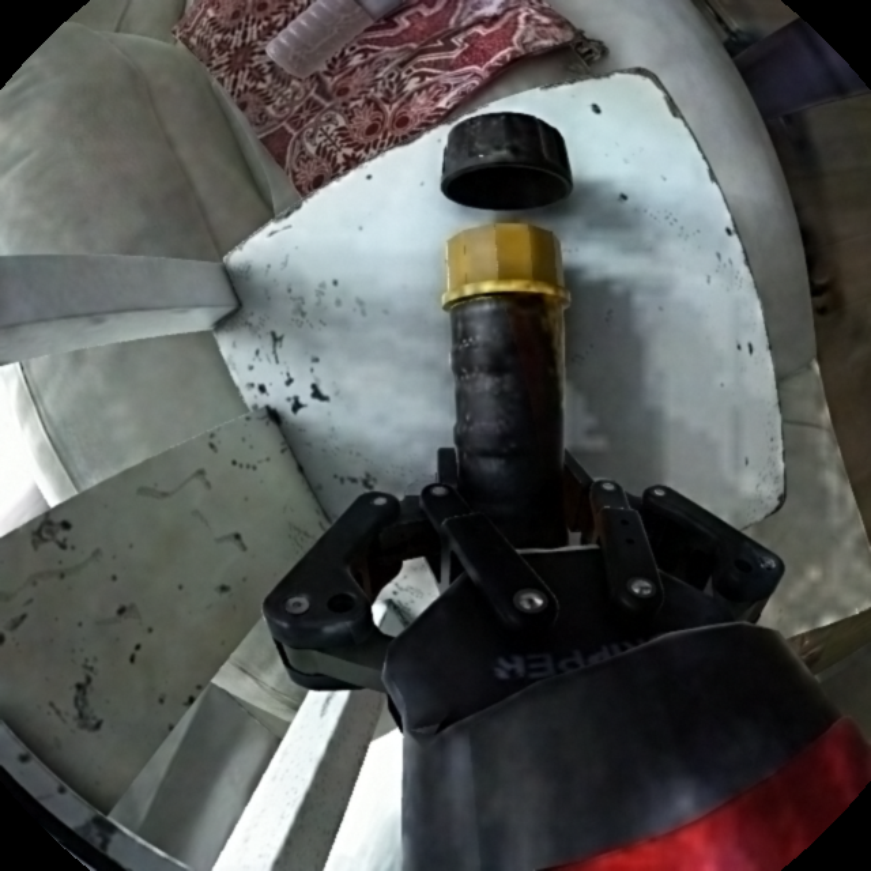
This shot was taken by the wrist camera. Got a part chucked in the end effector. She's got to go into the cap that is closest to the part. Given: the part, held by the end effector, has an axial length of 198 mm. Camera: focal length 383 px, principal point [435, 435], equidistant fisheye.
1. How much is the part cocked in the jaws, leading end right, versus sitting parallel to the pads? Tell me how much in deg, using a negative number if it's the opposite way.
-2
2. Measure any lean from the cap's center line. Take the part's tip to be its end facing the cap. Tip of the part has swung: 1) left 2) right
1
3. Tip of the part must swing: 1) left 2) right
2
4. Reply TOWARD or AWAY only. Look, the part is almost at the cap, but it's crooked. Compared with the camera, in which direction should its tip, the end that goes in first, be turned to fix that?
TOWARD
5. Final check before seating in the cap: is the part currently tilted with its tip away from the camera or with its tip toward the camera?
It is tilted with its tip 7° away from the camera.
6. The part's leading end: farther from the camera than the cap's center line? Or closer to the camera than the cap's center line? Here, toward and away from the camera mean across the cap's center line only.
farther
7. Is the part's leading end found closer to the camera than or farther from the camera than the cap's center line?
farther
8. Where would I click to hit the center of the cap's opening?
[507, 190]
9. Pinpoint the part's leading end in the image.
[502, 245]
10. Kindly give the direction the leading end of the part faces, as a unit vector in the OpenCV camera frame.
[-0.04, -0.99, -0.12]
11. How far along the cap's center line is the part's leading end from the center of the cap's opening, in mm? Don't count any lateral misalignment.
22.1 mm
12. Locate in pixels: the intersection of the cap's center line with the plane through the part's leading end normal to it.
[509, 242]
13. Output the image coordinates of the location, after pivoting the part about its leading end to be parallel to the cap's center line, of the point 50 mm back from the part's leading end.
[504, 367]
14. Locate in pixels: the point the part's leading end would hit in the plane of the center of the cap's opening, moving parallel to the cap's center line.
[500, 196]
